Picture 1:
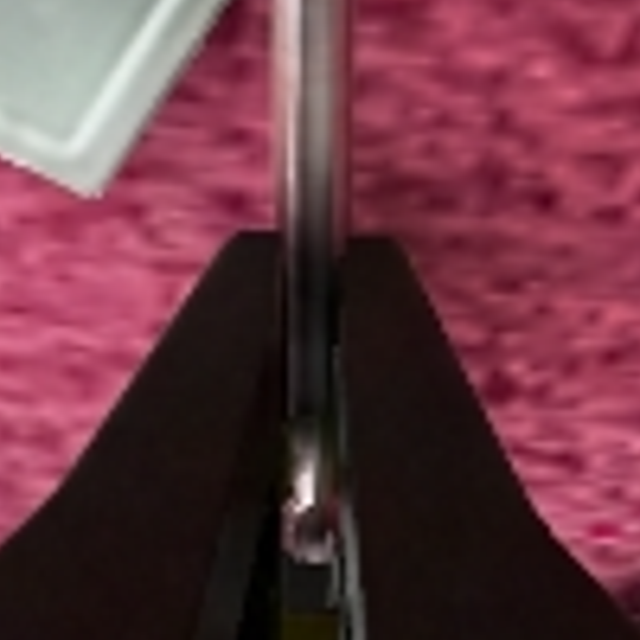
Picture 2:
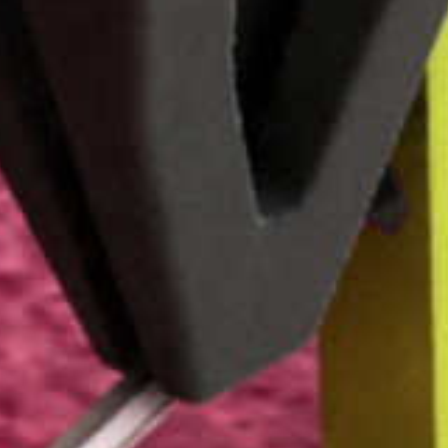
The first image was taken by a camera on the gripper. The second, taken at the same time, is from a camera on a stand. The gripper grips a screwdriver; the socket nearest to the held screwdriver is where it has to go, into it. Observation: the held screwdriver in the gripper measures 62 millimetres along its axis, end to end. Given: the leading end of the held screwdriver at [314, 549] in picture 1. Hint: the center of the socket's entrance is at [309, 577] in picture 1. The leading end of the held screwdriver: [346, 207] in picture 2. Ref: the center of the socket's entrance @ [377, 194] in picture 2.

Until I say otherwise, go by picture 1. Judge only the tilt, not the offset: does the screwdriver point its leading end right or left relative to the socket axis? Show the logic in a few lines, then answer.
Leading end at [314, 549]
30 mm back along its center line: [311, 131]
If it were straight, that would be at [349, 197]
The difference has a component of 45.8 px left
At about 17.94 px/mm, that's 45.8 / 17.94 = 2.6 mm
Its rear end leans asin(2.6 / 30) = 5° that way, so its leading end points right
So: right
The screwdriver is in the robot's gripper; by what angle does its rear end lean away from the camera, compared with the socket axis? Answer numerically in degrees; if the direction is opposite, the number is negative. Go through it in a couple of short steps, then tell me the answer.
If it were straight, the screwdriver would be seen about 40° from end-on
It's seen about 54° from end-on
Its rear end leans 54 - 40 = 14° away from the camera, so its leading end points towards the camera
So: +14
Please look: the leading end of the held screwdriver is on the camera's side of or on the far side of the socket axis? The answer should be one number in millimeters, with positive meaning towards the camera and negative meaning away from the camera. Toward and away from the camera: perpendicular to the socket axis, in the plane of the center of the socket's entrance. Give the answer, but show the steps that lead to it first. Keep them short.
Picture 1: leading end at [314, 549], socket at [309, 577]
Picture 2: leading end at [346, 207], socket at [377, 194]
Let g be the gap along the axis, d the offset away from picture 1's camera, and s the offset to the right in picture 1
s ≈ 0.1 mm
In picture 1 it looks 1.9 mm out along the axis: 0.63 g + 0.77 d = 1.9
In picture 2 it looks -0.2 mm across the axis (down is positive): 0.74 d - 0.67 s = -0.2
Solving: g = 3.2 mm, d = -0.2 mm
So: +0.2
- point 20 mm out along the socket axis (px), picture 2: [191, 293]
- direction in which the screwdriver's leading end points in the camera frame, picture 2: [0.66, -0.60, 0.45]
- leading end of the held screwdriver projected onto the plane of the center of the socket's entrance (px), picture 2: [376, 191]
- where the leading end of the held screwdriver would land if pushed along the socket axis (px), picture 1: [311, 580]
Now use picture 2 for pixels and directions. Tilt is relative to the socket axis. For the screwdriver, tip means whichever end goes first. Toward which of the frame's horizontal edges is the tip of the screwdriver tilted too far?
Toward the top edge
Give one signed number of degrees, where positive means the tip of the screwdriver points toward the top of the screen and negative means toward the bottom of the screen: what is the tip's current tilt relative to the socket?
13
